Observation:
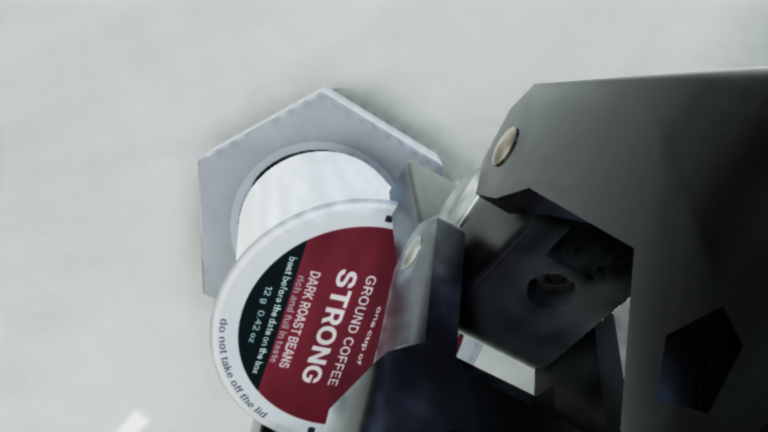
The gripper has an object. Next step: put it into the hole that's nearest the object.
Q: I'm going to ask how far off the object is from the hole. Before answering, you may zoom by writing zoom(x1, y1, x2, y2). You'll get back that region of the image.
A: zoom(170, 62, 540, 432)
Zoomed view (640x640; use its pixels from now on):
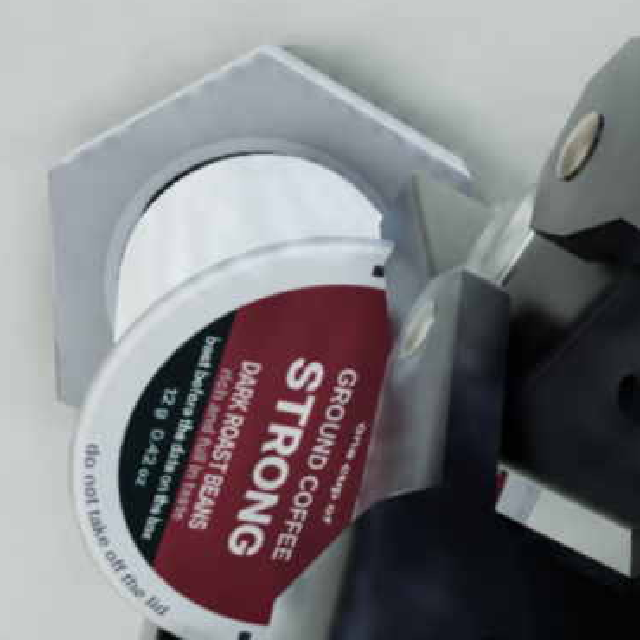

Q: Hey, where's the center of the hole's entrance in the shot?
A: (260, 292)

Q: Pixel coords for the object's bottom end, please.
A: (257, 279)

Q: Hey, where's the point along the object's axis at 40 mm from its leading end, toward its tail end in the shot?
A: (314, 441)

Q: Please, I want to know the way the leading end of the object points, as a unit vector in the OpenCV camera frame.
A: [-0.23, -0.42, 0.88]

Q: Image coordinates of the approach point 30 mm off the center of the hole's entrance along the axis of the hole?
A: (244, 363)

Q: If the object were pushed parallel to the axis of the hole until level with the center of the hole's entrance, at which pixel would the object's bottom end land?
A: (260, 266)

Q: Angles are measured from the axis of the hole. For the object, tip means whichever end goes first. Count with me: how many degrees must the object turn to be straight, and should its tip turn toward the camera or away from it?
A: 7 degrees, away from the camera.

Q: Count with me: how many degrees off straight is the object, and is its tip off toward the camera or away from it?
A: 7 degrees, toward the camera.

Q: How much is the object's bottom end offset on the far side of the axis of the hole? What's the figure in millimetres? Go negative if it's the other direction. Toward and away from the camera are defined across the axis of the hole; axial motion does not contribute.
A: -3.6

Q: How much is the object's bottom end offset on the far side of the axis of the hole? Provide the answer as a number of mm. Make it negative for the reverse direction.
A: -3.6
